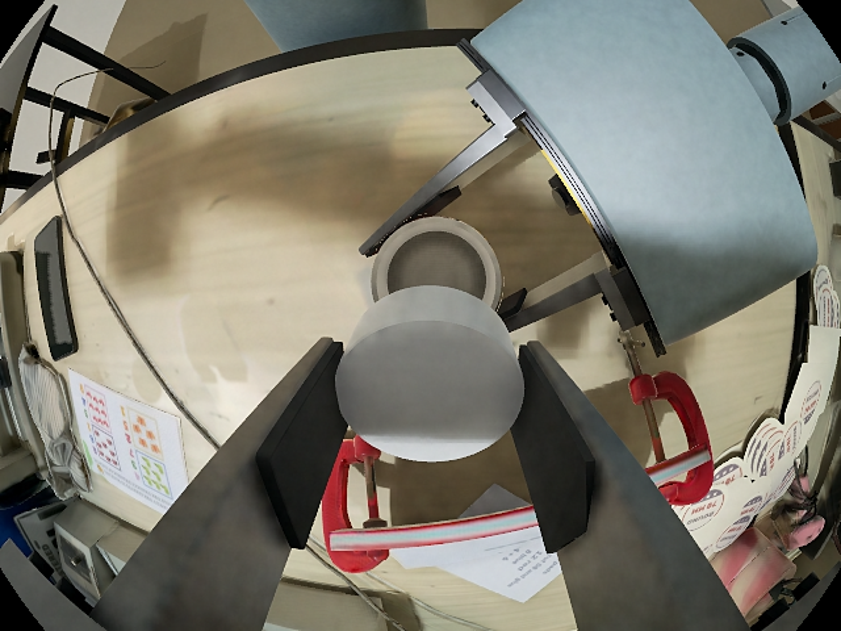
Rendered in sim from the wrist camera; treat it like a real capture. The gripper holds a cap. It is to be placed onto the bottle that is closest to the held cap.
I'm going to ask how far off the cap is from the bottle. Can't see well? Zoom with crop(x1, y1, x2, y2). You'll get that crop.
crop(240, 140, 680, 580)
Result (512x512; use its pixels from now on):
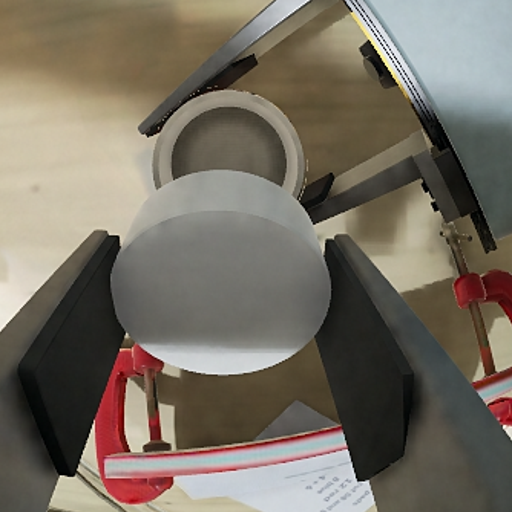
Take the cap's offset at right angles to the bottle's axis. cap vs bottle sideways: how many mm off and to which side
1.6 mm, left
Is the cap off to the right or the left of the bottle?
It's off to the left.
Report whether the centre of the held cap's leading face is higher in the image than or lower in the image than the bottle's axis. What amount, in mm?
Lower, 24.6 mm
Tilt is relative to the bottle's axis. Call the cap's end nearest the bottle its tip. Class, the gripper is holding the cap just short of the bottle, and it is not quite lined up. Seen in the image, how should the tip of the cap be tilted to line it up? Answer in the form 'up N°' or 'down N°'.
down 20°
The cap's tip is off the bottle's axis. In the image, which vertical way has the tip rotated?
Up
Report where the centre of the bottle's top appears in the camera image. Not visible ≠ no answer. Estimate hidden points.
x=228, y=166
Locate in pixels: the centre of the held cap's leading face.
x=221, y=259
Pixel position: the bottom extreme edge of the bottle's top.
x=227, y=242
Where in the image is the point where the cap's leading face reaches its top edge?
x=221, y=169
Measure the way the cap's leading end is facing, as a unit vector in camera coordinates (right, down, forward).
[0.05, -0.46, 0.88]
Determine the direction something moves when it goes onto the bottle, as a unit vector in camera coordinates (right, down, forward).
[0.04, -0.13, 0.99]
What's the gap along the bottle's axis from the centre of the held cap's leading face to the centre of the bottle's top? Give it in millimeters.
Can't tell exactly when looking along the axis: about 9 to 21 mm. A side view would help.
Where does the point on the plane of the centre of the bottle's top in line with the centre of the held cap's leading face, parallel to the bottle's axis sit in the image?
x=222, y=246
